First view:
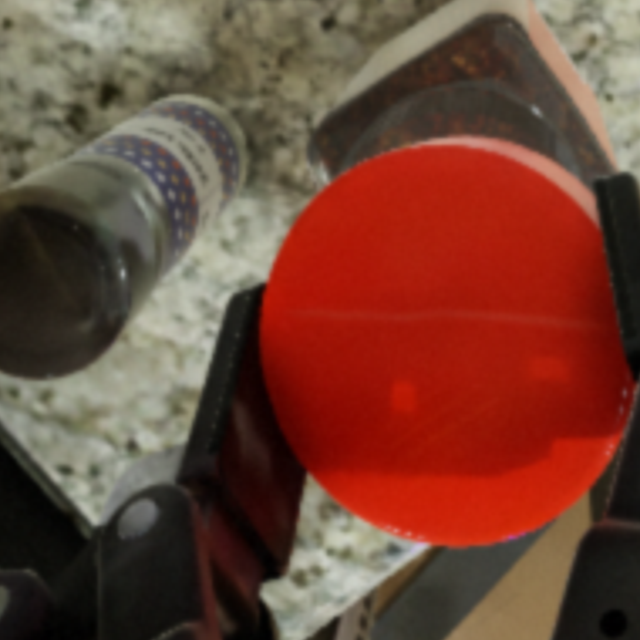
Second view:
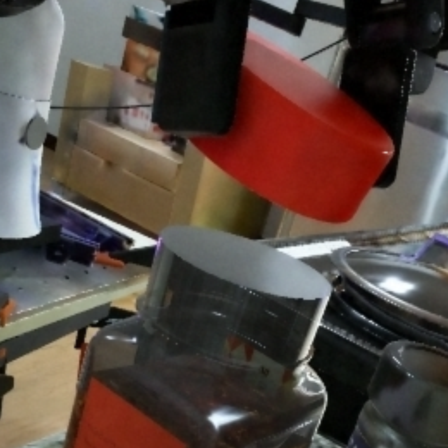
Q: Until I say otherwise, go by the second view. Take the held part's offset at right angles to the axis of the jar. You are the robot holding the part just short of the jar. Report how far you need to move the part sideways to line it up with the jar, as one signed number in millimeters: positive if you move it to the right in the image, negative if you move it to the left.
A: +4 mm

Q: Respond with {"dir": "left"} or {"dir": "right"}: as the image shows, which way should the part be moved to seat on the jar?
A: {"dir": "right"}

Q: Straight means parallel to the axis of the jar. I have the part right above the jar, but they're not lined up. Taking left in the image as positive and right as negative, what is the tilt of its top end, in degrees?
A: -13°

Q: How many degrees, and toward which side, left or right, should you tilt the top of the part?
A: 13 degrees, left

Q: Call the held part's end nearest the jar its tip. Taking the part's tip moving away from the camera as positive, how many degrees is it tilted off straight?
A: 9°

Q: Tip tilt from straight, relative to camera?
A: 9° away from the camera.
